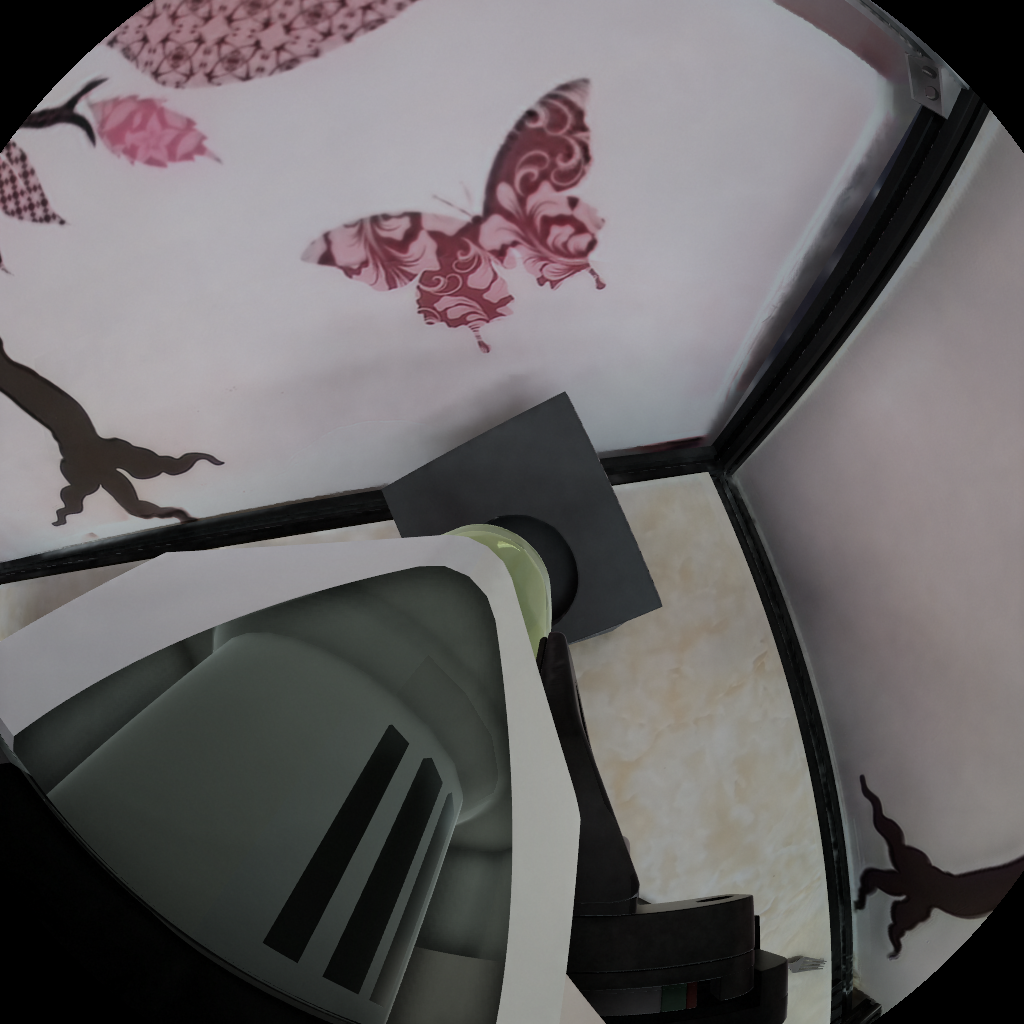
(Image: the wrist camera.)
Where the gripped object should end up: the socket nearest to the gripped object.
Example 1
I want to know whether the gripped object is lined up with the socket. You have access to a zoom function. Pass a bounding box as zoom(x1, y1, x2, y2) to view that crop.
zoom(370, 460, 620, 710)
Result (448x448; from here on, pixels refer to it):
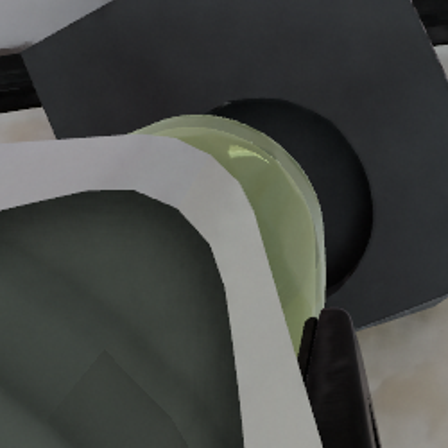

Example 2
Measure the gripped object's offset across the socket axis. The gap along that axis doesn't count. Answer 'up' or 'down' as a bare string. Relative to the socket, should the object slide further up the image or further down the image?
down

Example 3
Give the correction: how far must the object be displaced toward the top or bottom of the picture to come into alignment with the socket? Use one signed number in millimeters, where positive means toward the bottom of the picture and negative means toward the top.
+1.4 mm

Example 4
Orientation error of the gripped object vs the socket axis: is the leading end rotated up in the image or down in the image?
up

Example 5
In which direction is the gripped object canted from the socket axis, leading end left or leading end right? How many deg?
2° left
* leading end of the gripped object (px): [210, 222]
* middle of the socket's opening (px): [261, 208]
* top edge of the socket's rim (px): [261, 96]
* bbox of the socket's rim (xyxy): [157, 98, 372, 312]
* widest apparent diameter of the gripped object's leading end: 228 px
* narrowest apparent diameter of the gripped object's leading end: 197 px
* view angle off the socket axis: 19°
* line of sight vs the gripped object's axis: 30°
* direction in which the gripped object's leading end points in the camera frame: [0.22, -0.27, 0.94]
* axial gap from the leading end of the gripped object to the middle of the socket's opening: 27.0 mm
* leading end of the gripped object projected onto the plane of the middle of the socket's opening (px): [237, 202]
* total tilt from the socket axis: 12°
